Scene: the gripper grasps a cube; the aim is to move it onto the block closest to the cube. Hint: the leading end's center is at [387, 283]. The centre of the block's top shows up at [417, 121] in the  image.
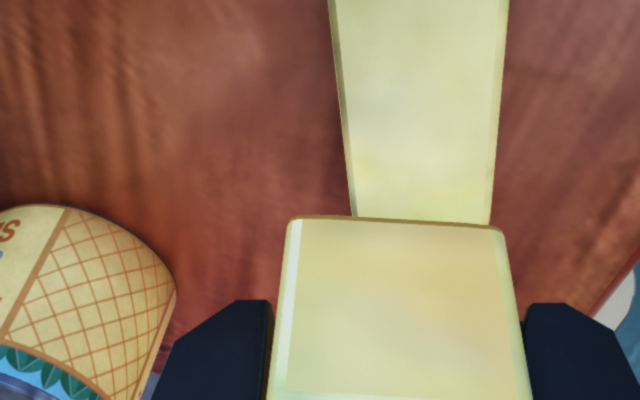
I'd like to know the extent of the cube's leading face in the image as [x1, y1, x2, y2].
[287, 207, 507, 345]
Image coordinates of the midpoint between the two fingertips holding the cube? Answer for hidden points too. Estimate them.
[389, 313]
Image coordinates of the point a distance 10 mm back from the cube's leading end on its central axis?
[387, 339]
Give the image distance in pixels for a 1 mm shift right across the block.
5.6
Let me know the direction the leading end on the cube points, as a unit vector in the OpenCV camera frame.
[0.05, -0.70, 0.71]
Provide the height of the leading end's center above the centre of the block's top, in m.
0.0365
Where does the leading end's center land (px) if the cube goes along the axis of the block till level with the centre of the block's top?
[408, 122]
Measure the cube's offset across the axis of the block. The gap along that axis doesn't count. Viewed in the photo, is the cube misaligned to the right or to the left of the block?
Left
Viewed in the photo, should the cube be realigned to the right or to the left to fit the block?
Right
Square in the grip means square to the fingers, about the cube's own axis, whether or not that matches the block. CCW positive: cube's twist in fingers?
-6.7°
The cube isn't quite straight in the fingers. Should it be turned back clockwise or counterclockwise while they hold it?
It should be turned back counterclockwise, 6.7 degrees.
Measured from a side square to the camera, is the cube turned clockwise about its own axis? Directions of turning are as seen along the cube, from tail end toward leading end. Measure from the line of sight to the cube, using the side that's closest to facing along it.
Yes
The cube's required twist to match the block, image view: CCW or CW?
CCW
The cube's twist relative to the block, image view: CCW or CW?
CW
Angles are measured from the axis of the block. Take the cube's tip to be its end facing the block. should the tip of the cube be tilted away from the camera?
no
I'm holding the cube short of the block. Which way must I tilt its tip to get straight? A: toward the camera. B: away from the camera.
A
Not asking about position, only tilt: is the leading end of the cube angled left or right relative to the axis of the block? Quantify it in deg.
6.6° left
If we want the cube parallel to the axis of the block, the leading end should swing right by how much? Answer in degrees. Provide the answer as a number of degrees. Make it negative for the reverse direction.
6.6
